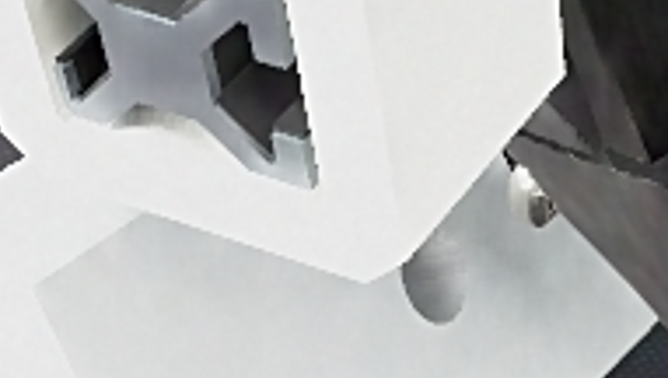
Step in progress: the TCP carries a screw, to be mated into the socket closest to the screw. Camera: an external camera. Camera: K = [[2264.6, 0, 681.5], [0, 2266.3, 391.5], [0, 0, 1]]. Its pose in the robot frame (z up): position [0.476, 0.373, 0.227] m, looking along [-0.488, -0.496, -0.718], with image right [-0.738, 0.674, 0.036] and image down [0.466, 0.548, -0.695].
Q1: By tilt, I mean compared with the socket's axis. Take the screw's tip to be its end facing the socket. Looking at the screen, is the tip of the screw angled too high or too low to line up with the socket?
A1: Too high
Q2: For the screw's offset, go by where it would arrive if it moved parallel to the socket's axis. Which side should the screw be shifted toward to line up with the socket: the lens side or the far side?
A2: the lens side
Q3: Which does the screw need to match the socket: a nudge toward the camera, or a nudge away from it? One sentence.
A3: It needs a nudge toward the camera.
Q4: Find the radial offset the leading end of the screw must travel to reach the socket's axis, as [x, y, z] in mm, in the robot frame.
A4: [7.4, 4.9, -1.3]
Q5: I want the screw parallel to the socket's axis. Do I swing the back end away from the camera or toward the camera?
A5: toward
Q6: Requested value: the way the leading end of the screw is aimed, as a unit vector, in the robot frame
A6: [0.36, -0.93, -0.06]
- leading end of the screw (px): [520, 176]
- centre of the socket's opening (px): [434, 272]
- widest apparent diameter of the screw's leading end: 88 px
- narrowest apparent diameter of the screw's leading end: 36 px
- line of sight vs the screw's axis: 66 degrees
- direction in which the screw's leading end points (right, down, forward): [-0.90, -0.30, 0.32]
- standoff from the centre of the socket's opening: 5.3 mm
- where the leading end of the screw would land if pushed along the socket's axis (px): [468, 188]
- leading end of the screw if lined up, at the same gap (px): [487, 261]
